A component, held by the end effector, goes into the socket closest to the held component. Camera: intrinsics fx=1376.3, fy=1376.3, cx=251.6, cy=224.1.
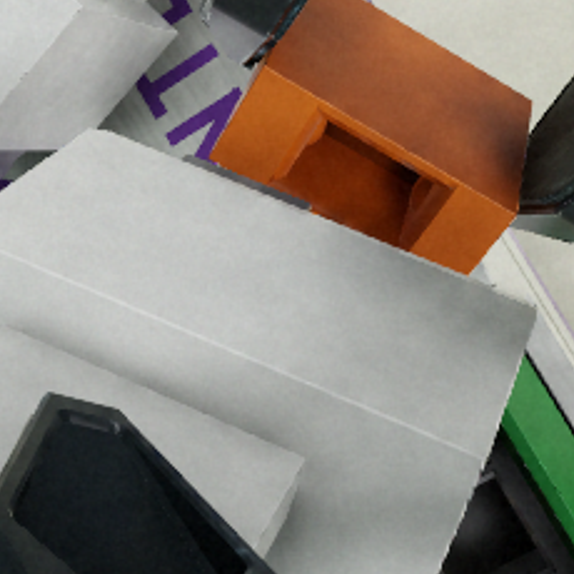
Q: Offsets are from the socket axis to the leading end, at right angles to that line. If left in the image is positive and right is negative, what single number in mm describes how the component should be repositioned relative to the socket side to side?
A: -10.5 mm
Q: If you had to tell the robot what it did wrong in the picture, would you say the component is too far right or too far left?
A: I'd say it's too far left.
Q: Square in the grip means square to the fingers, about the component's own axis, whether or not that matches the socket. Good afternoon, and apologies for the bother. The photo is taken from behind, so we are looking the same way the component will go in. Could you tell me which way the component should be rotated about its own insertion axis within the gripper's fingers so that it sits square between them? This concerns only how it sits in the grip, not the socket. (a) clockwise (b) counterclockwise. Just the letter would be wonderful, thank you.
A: a
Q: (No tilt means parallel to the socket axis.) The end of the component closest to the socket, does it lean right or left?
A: It leans right.
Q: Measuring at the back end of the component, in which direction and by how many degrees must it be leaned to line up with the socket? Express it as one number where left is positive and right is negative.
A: -9°
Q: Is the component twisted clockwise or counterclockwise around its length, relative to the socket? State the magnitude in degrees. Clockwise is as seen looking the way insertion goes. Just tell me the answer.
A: Counterclockwise, 14 degrees
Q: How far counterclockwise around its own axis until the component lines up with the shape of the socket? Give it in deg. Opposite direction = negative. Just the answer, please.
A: -14
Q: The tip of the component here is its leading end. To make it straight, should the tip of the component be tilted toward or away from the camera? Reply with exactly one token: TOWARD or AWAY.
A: TOWARD
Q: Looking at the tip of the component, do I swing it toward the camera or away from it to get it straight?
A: Toward
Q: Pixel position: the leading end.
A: [248, 201]
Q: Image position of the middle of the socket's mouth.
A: [359, 184]
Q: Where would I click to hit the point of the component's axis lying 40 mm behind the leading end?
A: [79, 382]
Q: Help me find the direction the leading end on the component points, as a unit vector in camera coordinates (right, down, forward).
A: [0.33, -0.37, 0.87]
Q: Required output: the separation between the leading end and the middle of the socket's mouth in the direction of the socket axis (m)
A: 0.0112 m
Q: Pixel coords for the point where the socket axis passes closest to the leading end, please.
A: [342, 240]
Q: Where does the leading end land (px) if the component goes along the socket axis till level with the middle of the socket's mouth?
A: [271, 148]
